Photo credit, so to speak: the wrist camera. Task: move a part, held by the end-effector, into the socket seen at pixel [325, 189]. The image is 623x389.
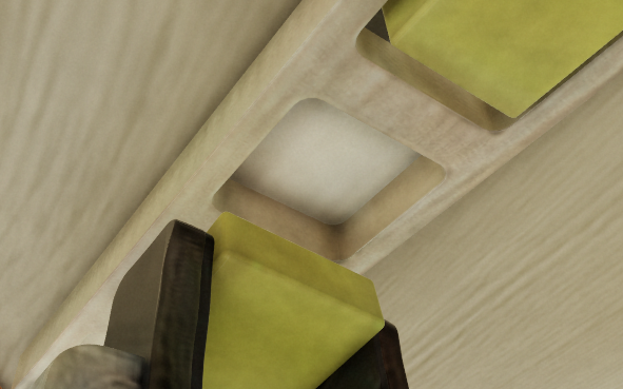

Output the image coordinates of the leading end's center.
(251, 301)

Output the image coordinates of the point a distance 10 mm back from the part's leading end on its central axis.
(254, 345)

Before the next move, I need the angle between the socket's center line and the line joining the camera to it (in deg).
46

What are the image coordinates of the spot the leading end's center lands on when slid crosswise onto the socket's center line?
(340, 323)

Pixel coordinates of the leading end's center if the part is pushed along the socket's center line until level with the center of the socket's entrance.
(251, 167)

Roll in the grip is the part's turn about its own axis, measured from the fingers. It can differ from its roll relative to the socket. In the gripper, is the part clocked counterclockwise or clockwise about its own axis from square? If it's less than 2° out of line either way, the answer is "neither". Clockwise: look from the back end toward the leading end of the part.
neither

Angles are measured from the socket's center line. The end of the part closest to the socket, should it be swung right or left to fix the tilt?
It should be swung right.

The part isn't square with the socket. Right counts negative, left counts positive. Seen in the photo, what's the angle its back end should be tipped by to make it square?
4°

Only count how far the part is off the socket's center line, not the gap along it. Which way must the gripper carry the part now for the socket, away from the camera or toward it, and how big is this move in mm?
Away from the camera, 8.1 mm.

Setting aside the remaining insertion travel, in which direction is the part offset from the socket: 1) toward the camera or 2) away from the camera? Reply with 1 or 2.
1

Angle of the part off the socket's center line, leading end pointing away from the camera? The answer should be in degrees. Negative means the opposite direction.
8

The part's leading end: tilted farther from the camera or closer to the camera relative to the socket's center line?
Farther

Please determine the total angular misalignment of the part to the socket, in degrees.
9
